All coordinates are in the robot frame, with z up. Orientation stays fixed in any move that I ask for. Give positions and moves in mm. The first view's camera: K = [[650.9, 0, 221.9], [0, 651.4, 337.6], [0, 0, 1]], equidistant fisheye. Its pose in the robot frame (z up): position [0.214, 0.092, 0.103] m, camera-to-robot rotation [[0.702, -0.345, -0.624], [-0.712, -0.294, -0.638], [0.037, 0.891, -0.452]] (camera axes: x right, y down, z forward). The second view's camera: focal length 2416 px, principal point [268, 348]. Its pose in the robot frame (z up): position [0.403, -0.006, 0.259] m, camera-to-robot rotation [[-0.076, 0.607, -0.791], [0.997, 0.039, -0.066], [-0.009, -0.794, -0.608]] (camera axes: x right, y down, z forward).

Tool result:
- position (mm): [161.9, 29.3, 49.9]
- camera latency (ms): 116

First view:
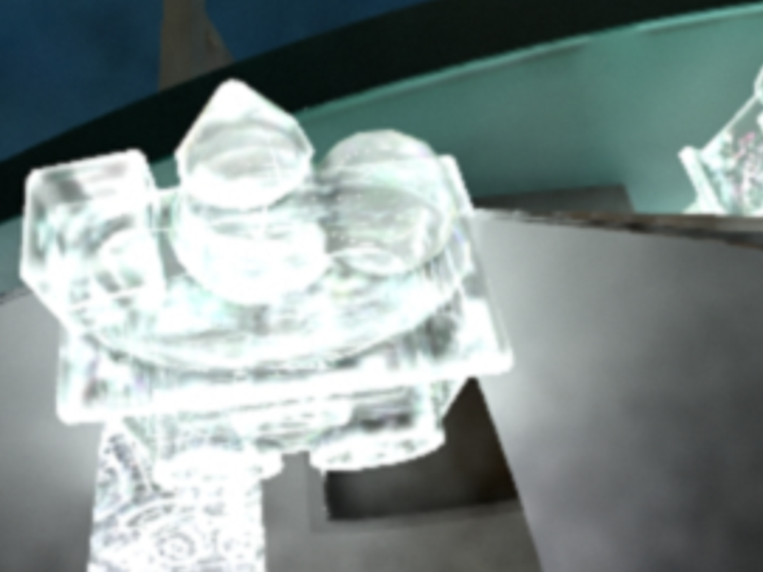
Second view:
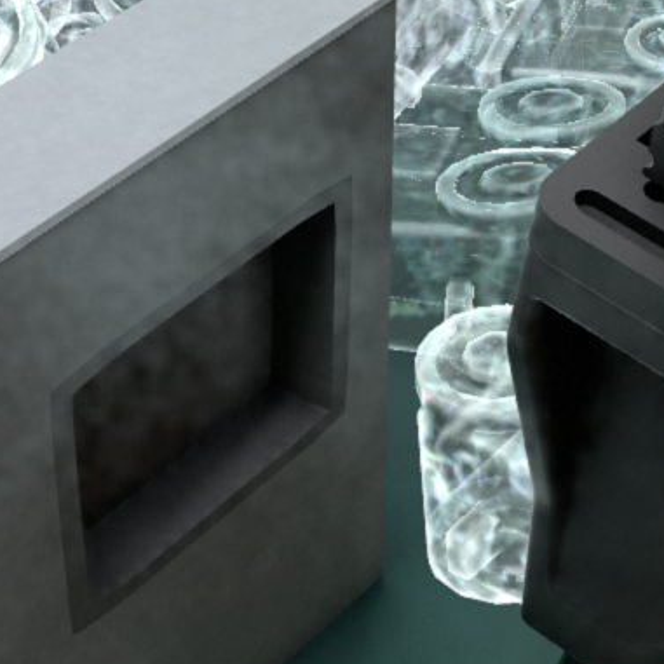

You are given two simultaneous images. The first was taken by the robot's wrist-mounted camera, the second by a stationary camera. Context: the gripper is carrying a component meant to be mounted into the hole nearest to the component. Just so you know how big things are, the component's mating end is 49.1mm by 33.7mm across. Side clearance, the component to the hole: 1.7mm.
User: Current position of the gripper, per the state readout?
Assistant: [161.9, 29.3, 49.9]
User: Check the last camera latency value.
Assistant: 116 ms
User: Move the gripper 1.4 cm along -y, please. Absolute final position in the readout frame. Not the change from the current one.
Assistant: [161.9, 15.3, 49.9]
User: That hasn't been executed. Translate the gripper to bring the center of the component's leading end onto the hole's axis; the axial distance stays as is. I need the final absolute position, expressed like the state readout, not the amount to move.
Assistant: [186.7, 12.4, 52.4]
